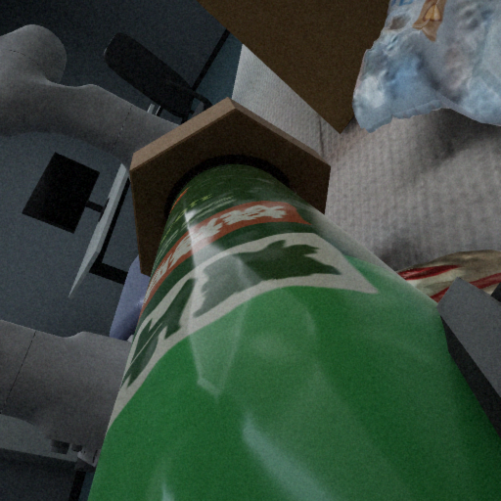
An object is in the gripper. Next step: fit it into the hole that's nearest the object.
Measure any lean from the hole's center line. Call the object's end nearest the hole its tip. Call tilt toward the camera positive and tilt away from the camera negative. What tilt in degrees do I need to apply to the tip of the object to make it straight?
+13°
